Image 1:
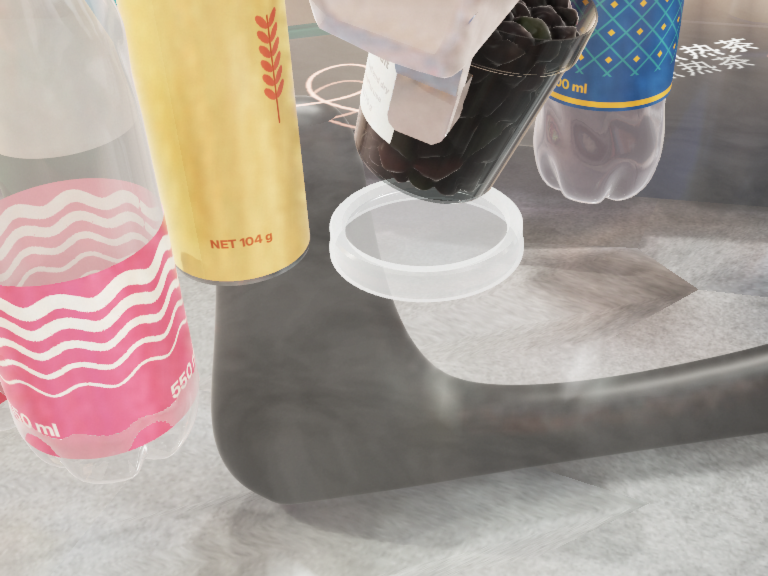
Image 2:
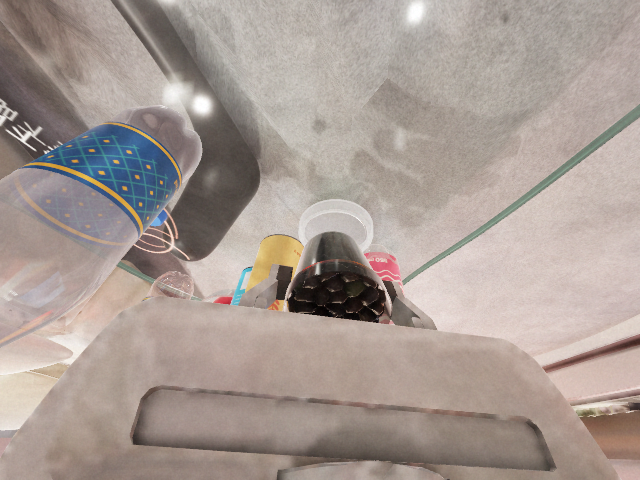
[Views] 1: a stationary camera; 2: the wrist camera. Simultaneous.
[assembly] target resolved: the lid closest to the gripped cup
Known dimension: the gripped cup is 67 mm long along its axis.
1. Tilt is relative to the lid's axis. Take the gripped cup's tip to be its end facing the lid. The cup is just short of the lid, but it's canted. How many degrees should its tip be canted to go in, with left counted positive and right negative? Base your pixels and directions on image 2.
-4°
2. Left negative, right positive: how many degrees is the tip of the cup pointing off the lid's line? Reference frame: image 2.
-4°
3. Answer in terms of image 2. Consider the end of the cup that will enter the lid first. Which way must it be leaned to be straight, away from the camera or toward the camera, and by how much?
Toward the camera, 20°
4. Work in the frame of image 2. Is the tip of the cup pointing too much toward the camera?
No
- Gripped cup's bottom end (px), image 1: (424, 156)
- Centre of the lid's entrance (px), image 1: (425, 219)
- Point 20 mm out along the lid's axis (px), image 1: (424, 169)
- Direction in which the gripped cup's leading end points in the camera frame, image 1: [-0.28, 0.69, 0.67]
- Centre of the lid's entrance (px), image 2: (335, 237)
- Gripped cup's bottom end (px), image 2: (331, 257)
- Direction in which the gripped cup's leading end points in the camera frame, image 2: [-0.01, -0.46, 0.89]
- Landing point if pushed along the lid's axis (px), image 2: (332, 237)
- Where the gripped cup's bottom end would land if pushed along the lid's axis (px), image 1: (425, 215)
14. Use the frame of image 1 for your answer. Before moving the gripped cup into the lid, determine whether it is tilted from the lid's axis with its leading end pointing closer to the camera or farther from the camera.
Farther
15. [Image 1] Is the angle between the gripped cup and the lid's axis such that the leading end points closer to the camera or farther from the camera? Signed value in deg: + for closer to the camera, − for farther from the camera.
-8
